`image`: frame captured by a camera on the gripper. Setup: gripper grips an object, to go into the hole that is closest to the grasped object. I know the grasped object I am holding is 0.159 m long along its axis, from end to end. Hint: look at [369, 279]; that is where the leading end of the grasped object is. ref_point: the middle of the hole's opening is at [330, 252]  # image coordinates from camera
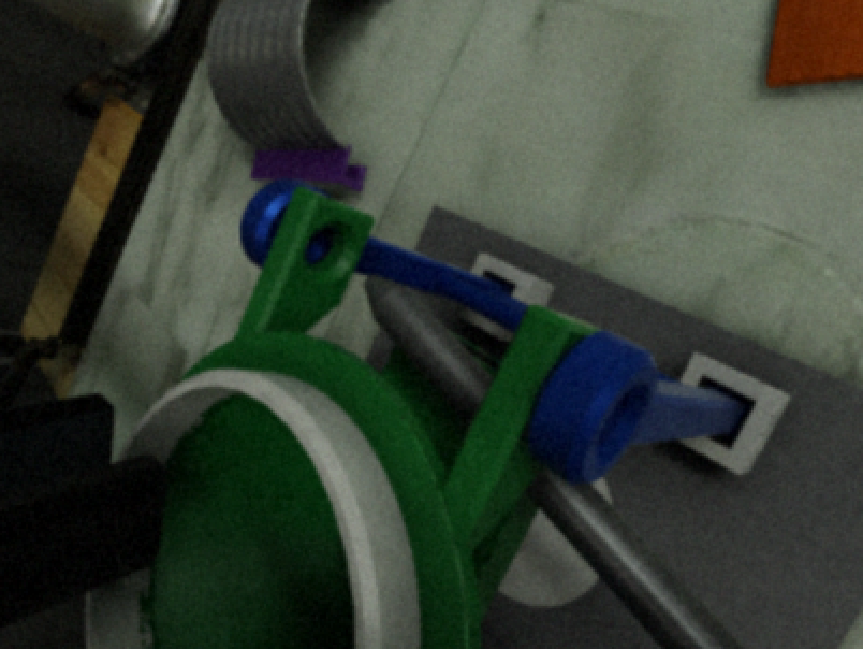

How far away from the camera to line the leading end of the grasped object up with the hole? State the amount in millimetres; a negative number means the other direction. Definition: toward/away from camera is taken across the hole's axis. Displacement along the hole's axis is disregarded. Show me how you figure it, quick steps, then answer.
Leading end at [369, 279], hole at [330, 252]
Gap along the axis ≈ 12.1 mm
Pushed straight in, it lands at [341, 263]
Its miss has a component of 15.1 px away from the camera
Scale that way ≈ 2.73 px/mm
Offset = 15.1 / 2.73 = 5.5 mm
So: -5.5
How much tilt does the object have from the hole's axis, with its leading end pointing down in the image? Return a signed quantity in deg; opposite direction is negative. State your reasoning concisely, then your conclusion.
Leading end at [369, 279]
50 mm back along its center line: [497, 421]
If it were straight, that would be at [517, 367]
The difference has a component of 58.7 px down in the image
At about 4.49 px/mm, that's 58.7 / 4.49 = 13.1 mm
Its back end leans asin(13.1 / 50) = 15° that way, so its leading end points up in the image
So: -15
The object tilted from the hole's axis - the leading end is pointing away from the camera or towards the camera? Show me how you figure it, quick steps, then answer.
If it were straight, the object would be seen about 47° from end-on
It's seen about 61° from end-on
Its back end leans 61 - 47 = 14° away from the camera, so its leading end points towards the camera
So: towards
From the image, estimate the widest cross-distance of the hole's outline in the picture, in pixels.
60
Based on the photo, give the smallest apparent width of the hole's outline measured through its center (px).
45
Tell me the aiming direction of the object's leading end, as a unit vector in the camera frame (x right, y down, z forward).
[-0.64, -0.68, 0.37]
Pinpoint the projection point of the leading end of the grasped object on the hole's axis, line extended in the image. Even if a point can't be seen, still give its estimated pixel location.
[358, 268]
